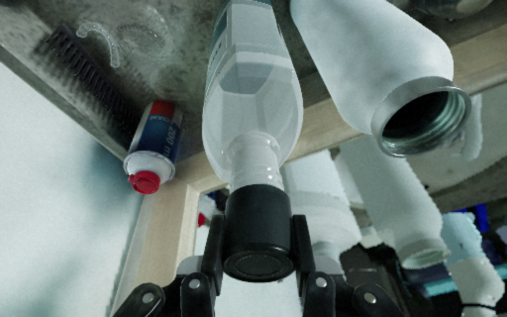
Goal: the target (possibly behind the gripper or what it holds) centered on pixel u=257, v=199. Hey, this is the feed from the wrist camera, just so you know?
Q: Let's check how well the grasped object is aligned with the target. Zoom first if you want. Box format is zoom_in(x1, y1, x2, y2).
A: zoom_in(220, 170, 360, 310)
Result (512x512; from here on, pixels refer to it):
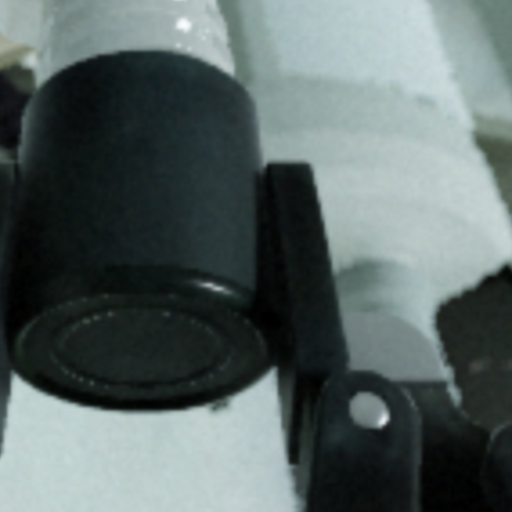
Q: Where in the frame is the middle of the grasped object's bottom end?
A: (141, 127)
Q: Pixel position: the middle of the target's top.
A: (136, 105)
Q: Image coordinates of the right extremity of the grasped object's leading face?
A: (260, 124)
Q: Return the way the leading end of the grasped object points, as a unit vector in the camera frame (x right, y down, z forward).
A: [0.02, -0.67, 0.74]
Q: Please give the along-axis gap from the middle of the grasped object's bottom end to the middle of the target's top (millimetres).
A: 5.3 mm
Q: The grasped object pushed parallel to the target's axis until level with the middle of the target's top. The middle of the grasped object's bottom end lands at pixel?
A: (138, 102)
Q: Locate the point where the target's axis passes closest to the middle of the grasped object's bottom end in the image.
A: (138, 130)
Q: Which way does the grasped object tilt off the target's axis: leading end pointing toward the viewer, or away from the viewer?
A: away
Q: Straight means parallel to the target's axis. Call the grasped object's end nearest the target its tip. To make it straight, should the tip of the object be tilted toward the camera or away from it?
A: The tip should be tilted 3.1° toward the camera.
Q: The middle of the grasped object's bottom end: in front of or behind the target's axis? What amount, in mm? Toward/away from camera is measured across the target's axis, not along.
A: in front, 0.8 mm
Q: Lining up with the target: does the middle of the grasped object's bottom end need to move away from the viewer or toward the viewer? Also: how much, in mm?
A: away, 0.8 mm
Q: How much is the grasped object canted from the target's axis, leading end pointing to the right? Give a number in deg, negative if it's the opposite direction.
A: 4.5
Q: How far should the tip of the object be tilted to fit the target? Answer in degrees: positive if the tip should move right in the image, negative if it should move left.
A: -4.5°
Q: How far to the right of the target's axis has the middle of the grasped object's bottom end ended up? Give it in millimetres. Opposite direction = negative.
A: 0.4
